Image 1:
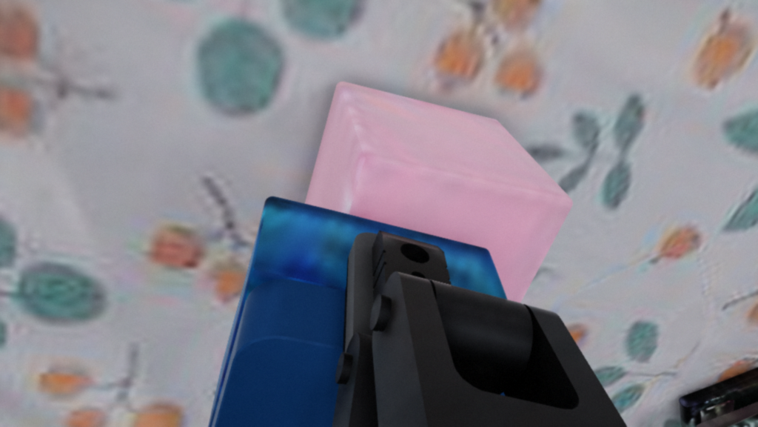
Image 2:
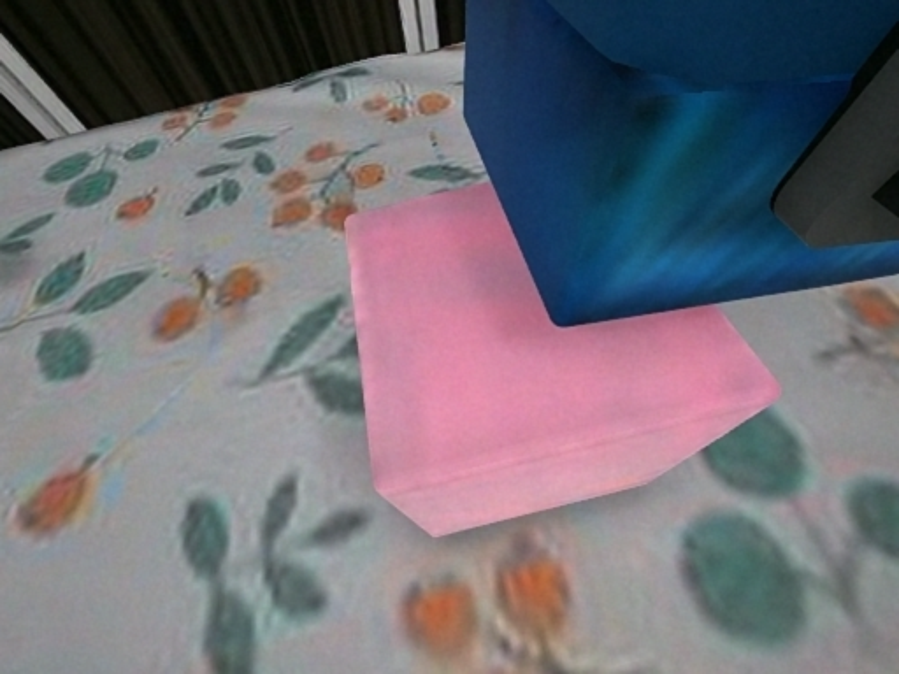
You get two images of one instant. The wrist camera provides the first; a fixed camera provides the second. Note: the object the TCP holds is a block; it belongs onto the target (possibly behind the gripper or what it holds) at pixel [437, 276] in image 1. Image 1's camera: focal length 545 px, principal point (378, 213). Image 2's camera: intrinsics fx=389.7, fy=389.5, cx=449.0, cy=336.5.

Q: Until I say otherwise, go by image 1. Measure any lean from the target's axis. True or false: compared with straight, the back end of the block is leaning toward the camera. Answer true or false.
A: true
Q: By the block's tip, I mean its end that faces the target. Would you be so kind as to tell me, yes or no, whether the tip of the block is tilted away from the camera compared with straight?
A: Yes
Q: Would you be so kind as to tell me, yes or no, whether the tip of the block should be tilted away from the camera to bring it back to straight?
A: No
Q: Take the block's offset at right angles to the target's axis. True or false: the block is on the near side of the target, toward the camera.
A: True
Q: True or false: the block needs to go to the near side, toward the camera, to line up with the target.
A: False
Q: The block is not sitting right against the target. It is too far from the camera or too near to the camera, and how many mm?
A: Too near to the camera, by 8 mm.
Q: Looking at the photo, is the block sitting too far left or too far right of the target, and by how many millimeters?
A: Too far left, 29 mm
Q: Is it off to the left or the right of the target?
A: left
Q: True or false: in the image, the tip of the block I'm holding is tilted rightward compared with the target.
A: True
